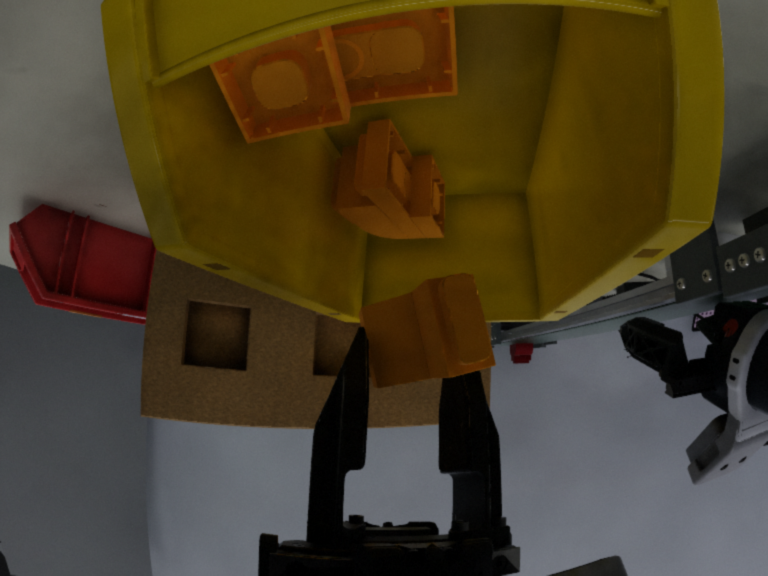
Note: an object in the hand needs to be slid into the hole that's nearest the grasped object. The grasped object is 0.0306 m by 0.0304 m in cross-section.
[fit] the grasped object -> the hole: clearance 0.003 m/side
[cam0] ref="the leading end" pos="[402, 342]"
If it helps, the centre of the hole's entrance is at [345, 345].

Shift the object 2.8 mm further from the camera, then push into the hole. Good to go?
Not yet. That move goes the wrong way. Tilt the object's tail end 5° toward the bottom of the picture and 13° further from the camera, pivoting on its leading end. Turn it 13° clockwise, as seen from its tail end. Shift the object 2.8 mm nearer to the camera. Then guide it straight in.

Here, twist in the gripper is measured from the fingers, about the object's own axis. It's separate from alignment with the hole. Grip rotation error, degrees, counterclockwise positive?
+17°

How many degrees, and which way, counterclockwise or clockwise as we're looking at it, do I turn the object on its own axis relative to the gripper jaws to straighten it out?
17 degrees clockwise
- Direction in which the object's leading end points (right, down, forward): [-0.16, 0.25, 0.95]
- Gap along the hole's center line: 69.8 mm
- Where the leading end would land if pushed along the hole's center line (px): [349, 347]
